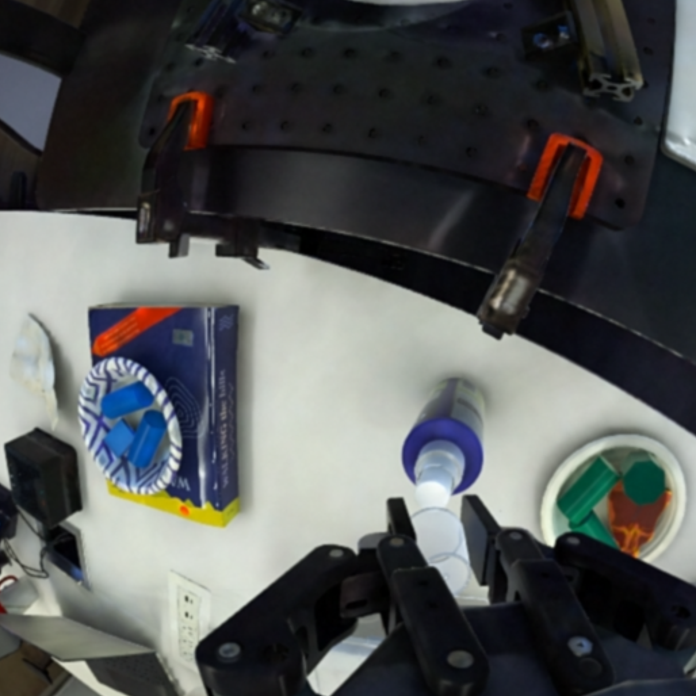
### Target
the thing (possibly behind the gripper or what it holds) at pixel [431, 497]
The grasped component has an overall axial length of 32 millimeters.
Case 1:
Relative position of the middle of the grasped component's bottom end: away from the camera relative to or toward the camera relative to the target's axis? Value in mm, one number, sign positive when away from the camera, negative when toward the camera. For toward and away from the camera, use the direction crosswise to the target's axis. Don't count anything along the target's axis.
-3.9
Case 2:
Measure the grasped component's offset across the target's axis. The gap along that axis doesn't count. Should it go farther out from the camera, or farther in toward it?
Farther out from the camera, 3.9 mm.
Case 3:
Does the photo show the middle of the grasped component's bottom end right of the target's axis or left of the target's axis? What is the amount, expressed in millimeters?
Right, 4.9 mm
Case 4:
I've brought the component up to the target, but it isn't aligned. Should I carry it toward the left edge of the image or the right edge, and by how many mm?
The left edge, 4.9 mm
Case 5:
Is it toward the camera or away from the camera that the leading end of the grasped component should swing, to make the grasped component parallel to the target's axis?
Toward
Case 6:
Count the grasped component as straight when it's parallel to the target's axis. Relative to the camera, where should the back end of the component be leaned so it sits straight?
Away from the camera
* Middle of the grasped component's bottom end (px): [432, 535]
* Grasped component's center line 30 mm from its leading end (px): [444, 574]
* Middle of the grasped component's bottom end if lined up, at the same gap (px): [418, 540]
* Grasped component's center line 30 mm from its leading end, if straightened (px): [420, 580]
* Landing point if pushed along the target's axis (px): [442, 493]
